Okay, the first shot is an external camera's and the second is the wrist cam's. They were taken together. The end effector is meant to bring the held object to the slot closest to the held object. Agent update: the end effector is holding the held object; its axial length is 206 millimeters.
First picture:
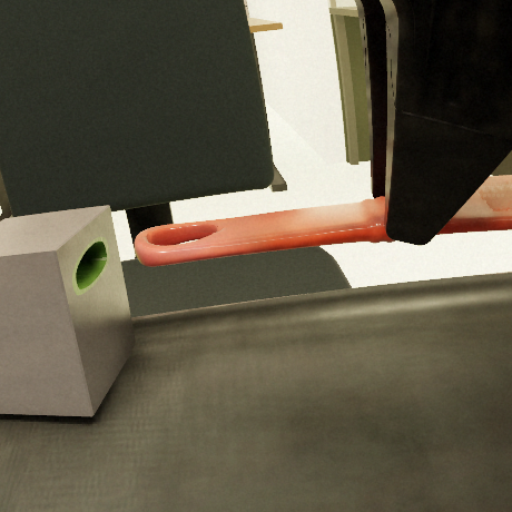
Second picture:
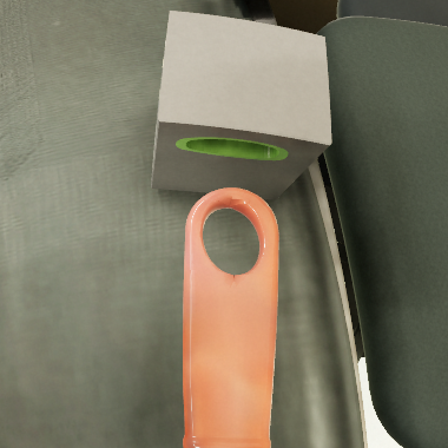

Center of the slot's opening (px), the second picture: (233, 148)
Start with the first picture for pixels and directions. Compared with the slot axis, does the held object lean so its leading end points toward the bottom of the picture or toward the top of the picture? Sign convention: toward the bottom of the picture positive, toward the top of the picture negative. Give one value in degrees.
5
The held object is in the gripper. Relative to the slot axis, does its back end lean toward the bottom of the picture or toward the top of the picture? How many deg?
Up, 5°
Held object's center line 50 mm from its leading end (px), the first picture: (313, 222)
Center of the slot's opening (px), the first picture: (92, 264)
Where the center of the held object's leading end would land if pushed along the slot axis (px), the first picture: (89, 252)
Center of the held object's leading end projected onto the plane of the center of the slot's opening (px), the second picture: (234, 142)
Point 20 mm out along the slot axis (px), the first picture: (157, 259)
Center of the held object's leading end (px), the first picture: (136, 248)
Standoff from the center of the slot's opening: 1.5 cm
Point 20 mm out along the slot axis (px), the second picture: (230, 213)
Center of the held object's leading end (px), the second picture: (232, 190)
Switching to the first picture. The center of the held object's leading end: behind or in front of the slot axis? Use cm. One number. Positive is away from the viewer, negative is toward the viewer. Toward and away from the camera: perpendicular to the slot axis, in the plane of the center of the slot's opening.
-0.2
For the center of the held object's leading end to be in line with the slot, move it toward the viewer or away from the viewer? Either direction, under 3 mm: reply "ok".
ok
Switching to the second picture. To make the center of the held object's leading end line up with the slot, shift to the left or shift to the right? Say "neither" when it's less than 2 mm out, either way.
neither
